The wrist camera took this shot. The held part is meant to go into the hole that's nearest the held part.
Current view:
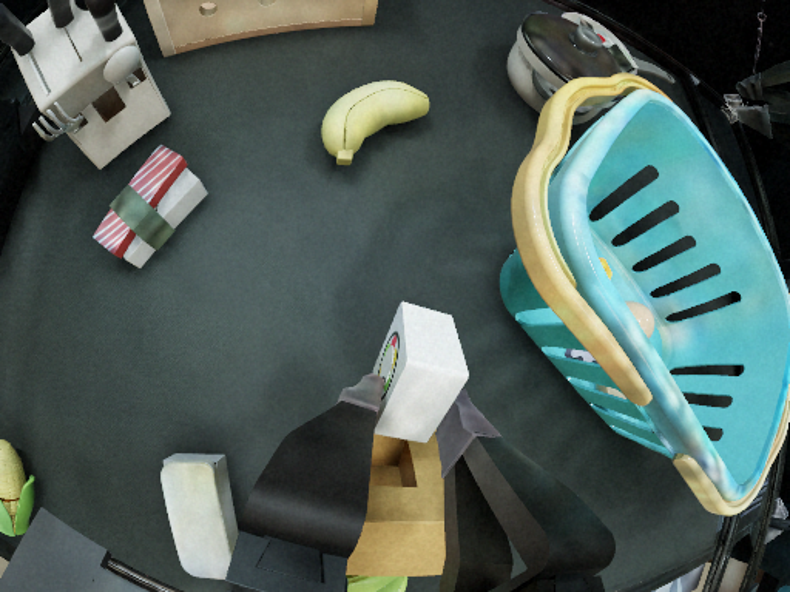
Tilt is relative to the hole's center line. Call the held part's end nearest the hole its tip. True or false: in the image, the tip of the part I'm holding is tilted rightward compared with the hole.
False
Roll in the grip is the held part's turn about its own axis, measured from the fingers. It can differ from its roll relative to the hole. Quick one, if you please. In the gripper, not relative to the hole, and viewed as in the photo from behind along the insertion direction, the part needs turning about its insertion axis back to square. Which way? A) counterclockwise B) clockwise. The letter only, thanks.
B
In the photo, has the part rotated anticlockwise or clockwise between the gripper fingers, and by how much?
It has rotated 5° anticlockwise between the fingers.
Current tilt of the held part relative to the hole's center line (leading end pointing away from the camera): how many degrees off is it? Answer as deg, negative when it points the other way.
12
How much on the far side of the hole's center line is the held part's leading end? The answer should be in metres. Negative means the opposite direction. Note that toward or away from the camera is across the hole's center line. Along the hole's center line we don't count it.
-0.008
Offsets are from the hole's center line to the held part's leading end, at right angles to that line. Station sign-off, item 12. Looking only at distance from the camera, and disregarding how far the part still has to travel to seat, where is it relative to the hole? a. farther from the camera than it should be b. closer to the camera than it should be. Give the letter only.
b
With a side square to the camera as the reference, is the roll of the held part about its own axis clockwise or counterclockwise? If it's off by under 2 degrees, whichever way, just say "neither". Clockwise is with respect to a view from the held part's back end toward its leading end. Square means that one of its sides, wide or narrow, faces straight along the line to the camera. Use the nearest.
Counterclockwise
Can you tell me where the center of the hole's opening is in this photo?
(389,458)
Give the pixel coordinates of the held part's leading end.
(397,404)
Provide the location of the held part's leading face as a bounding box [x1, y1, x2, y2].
[371, 369, 425, 444]
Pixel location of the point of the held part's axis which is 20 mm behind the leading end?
(414,370)
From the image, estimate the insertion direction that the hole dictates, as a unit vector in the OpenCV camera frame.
[-0.18, 0.95, 0.26]
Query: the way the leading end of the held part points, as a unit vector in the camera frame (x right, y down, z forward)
[-0.33, 0.83, 0.46]
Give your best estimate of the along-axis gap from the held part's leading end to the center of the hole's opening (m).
0.036 m
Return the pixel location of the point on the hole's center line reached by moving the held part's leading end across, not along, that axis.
(403,396)
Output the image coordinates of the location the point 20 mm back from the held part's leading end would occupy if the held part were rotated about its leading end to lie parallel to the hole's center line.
(406,362)
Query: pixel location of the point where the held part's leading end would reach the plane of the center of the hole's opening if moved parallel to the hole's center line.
(382,467)
